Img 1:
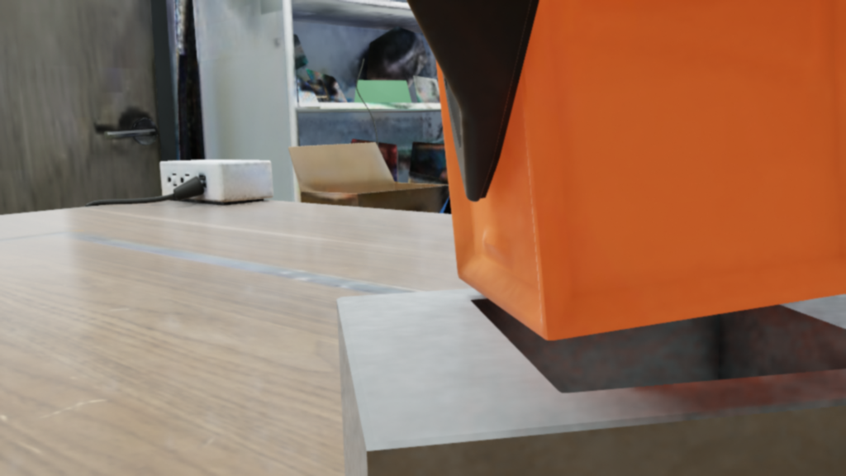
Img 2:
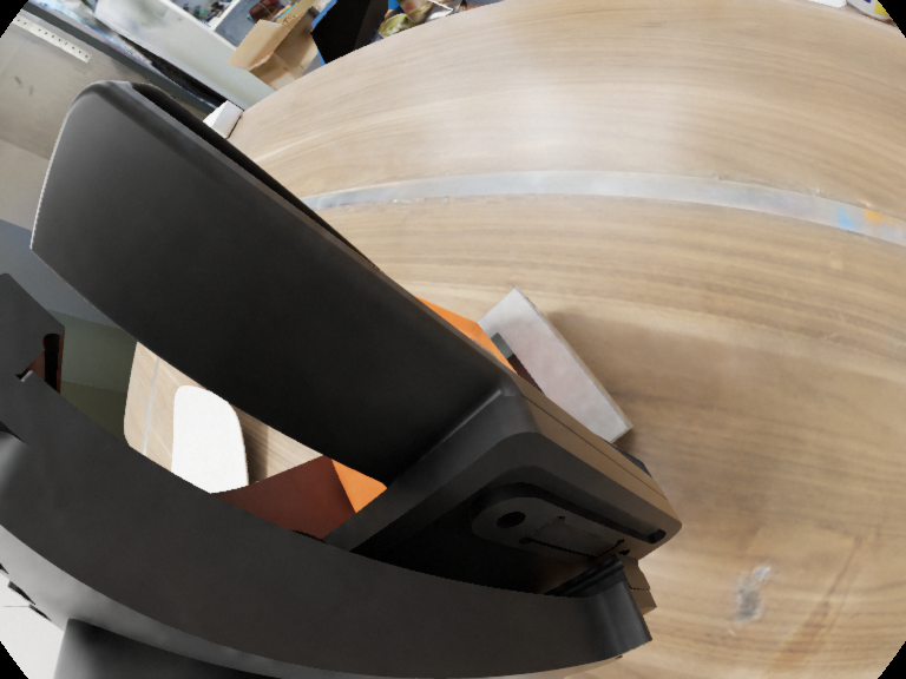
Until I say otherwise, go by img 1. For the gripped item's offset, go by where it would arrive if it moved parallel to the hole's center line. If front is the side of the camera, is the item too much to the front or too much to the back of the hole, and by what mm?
Too much to the back, 4 mm.

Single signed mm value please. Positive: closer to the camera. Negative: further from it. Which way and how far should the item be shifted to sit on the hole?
4

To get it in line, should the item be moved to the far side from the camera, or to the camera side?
To the camera side, 4 mm.

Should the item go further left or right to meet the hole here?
right

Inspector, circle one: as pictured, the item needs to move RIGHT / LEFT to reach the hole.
Right

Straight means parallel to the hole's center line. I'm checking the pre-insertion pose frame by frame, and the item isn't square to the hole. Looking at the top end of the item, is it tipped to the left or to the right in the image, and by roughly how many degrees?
To the left, about 4°

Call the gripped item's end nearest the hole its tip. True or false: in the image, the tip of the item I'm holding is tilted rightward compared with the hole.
True

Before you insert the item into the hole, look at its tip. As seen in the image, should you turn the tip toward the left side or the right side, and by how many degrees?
The left side, 4 degrees
